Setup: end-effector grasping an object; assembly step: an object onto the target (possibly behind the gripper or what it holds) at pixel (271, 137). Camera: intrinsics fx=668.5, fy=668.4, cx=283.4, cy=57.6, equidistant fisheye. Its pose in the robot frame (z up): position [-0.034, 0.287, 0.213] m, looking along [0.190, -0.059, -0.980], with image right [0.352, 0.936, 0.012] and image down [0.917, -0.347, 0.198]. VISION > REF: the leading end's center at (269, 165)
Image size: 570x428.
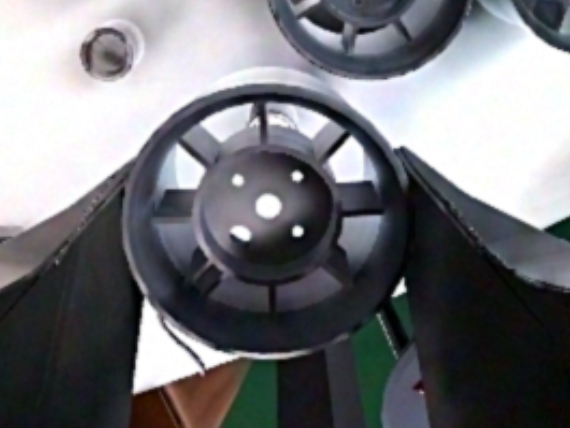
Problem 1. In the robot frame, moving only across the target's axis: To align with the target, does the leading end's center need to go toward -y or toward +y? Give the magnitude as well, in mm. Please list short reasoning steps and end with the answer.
Move to the right ≈ 0.4 mm, along [0.38, 0.93, 0.00]
Move further from the camera ≈ 5.8 mm, along [0.93, -0.38, 0.00]
y: 0.4 × 0.93 + 5.8 × -0.38 = -1.8 mm
Final answer: -y, 1.8 mm
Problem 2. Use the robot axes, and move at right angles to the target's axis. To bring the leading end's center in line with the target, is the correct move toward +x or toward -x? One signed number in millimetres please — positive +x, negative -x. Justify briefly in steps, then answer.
Move to the right ≈ 0.4 mm, along [0.38, 0.93, 0.00]
Move further from the camera ≈ 5.8 mm, along [0.93, -0.38, 0.00]
x: 0.4 × 0.38 + 5.8 × 0.93 = 5.5 mm
Final answer: 5.5
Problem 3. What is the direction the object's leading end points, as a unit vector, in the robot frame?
[0.10, -0.04, -0.99]
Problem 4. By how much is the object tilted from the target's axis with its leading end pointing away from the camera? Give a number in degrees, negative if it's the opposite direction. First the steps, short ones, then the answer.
Leading end at (269, 165)
50 mm back along its center line: (267, 232)
If it were straight, that would be at (267, 257)
The difference has a component of 24.2 px nearer to the camera
At about 4.62 px/mm, that's 24.2 / 4.62 = 5.2 mm
Its back end leans asin(5.2 / 50) = 6° that way, so its leading end points further from the camera
Final answer: 6
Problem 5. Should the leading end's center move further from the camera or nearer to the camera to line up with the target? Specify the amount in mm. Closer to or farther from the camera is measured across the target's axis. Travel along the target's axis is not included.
further, 5.8 mm
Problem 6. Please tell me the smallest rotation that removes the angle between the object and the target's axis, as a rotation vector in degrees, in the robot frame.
[2, 6, 0]
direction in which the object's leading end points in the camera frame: [-0.01, -0.09, 1.00]
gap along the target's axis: 41.3 mm
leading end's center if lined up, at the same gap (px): (270, 186)
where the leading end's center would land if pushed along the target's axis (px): (270, 120)
